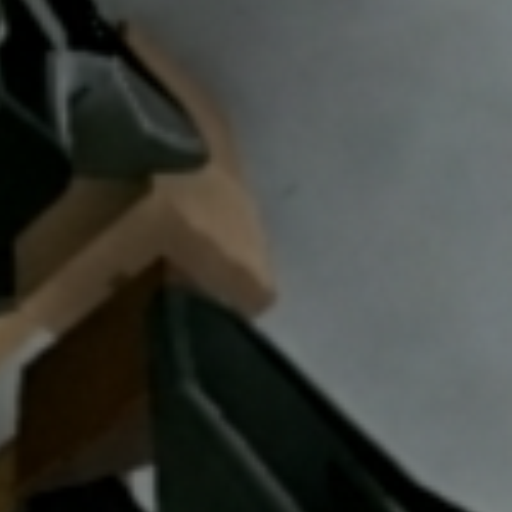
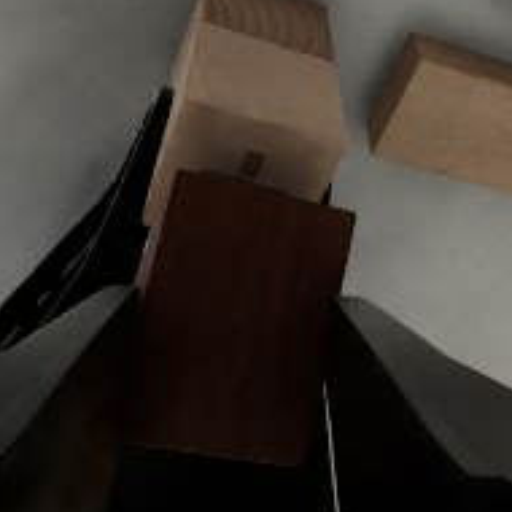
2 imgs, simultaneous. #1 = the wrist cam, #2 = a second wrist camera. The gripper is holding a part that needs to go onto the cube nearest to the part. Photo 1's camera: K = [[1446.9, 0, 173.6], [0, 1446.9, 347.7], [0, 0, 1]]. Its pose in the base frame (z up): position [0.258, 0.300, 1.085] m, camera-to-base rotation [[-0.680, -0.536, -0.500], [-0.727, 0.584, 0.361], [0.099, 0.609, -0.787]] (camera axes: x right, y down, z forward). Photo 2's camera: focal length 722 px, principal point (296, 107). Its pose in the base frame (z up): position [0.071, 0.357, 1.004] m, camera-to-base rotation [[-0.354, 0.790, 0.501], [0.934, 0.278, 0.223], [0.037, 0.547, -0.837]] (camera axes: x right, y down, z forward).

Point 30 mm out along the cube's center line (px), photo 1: (168, 431)
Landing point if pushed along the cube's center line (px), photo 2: (243, 190)

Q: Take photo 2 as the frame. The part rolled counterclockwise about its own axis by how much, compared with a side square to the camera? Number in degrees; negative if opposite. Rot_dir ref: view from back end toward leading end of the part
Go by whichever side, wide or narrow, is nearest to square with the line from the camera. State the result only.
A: -19
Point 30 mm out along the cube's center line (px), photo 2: (236, 319)
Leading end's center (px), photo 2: (241, 248)
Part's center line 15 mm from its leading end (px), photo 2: (240, 324)
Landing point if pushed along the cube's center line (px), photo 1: (145, 305)
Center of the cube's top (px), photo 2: (241, 187)

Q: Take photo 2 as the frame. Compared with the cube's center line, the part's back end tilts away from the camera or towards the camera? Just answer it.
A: Away
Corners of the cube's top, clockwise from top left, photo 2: (183, 97), (351, 146), (291, 263), (139, 226)
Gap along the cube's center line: 15 mm
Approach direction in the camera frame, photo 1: [-0.10, -0.61, 0.79]
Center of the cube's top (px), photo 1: (150, 305)
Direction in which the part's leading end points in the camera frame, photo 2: [-0.06, -0.59, 0.81]
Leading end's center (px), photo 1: (153, 364)

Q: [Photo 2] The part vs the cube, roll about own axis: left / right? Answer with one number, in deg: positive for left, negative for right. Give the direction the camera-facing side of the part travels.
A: -1
